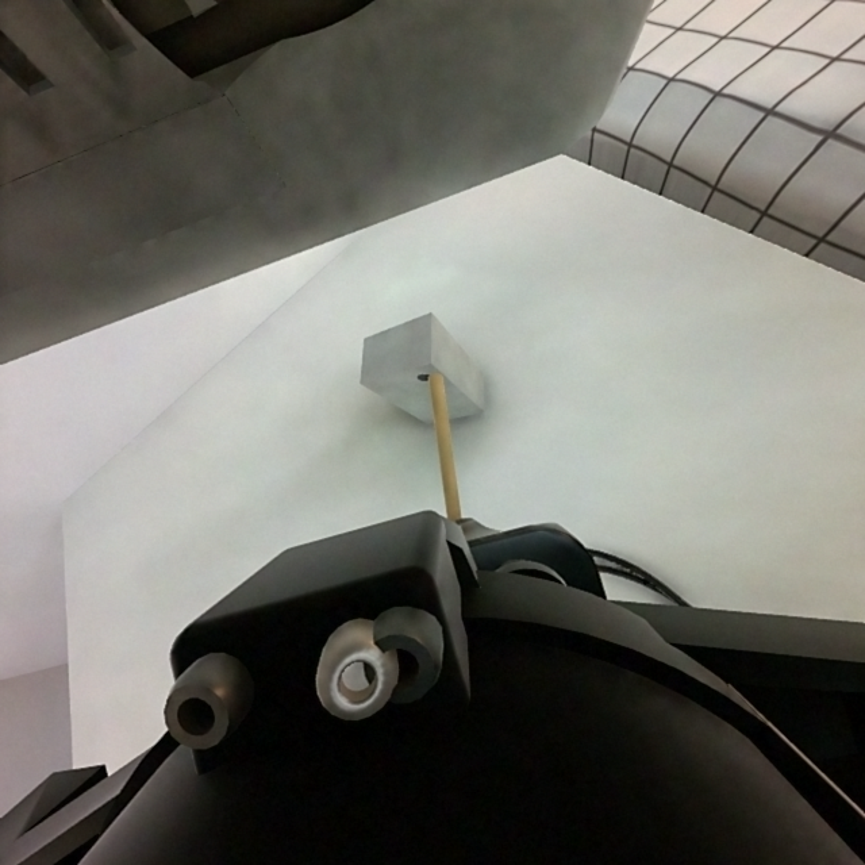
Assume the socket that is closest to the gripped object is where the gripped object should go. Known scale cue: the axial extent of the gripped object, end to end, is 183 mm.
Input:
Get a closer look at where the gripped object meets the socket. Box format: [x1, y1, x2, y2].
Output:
[360, 310, 500, 450]
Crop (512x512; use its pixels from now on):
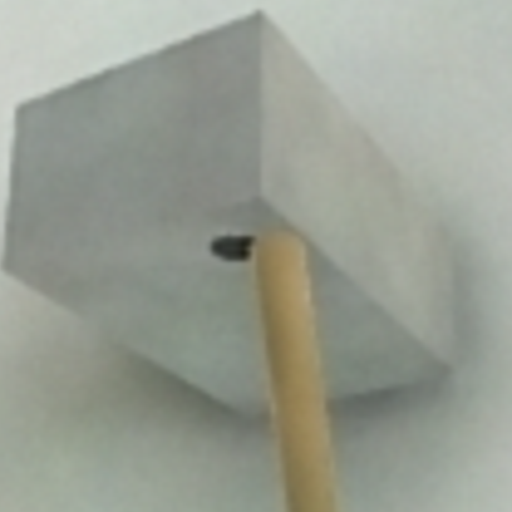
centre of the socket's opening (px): (236, 247)
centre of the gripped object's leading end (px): (276, 246)
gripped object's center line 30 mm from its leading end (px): (306, 466)
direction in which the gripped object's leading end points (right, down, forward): [-0.12, -0.93, 0.34]
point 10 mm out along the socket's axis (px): (235, 312)
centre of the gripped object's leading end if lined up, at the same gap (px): (235, 292)
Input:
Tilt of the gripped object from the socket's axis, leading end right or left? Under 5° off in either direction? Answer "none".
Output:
left
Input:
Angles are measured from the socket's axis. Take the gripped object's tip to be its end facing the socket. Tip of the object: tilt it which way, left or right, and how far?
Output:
7° to the right
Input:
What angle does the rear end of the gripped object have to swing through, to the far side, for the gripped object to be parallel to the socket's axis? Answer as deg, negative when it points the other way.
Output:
1
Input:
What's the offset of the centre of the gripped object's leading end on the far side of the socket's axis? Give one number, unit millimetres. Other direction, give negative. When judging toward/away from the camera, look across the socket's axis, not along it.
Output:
-13.1
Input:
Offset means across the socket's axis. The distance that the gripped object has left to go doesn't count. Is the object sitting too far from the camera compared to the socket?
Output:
No
